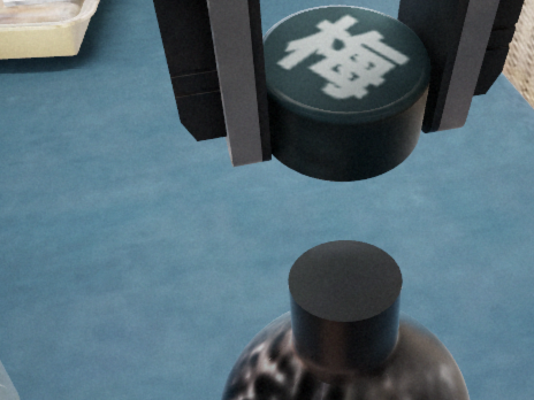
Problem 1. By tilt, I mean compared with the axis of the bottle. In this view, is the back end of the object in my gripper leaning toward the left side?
No
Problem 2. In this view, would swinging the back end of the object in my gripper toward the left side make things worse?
No
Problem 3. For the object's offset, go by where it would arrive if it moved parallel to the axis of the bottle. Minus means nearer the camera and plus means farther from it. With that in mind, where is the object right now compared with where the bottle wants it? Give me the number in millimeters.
+6 mm
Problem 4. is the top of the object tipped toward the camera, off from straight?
yes
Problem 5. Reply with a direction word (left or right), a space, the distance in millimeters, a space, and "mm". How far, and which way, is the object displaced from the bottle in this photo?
left 1 mm
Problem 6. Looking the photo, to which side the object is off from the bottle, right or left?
Left
